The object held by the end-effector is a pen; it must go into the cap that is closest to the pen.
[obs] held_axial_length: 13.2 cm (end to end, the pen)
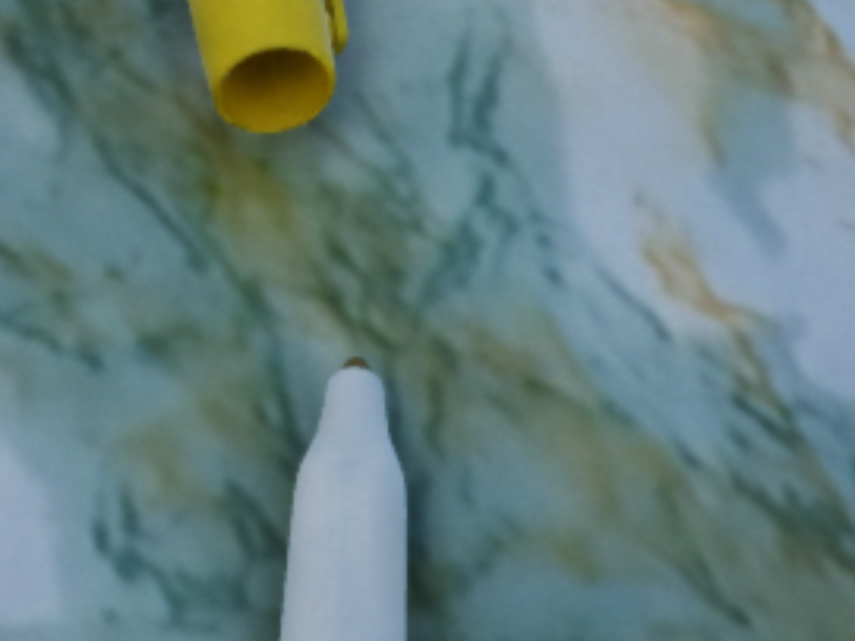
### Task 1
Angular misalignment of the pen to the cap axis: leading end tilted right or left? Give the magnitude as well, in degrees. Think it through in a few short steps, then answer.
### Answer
Leading end at x=356, y=358
20 mm back along its center line: x=345, y=577
If it were straight, that would be at x=406, y=580
The difference has a component of 58.2 px left
At about 14.14 px/mm, that's 58.2 / 14.14 = 4.1 mm
Its rear end leans asin(4.1 / 20) = 12° that way, so its leading end points right
So: right, 12°

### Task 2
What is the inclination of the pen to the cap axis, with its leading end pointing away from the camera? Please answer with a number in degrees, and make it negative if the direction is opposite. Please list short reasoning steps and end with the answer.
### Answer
If it were straight, the pen would be seen about 54° from end-on
It's seen about 51° from end-on
Its rear end leans 54 - 51 = 3° toward the camera, so its leading end points away from the camera
So: 3

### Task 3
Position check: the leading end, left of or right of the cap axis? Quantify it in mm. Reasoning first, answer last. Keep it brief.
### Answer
Leading end at x=356, y=358, cap at x=274, y=90
Gap along the axis ≈ 27.4 mm
Pushed straight in, it lands at x=300, y=106
Its miss has a component of 21.7 px right
Scale that way ≈ 11.78 px/mm
Offset = 21.7 / 11.78 = 1.8 mm
So: right, 1.8 mm

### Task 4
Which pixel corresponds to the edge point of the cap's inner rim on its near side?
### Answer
x=266, y=51

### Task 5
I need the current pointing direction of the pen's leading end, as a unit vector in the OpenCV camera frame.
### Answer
[0.09, -0.79, 0.61]

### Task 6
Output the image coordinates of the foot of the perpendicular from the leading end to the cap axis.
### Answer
x=328, y=344
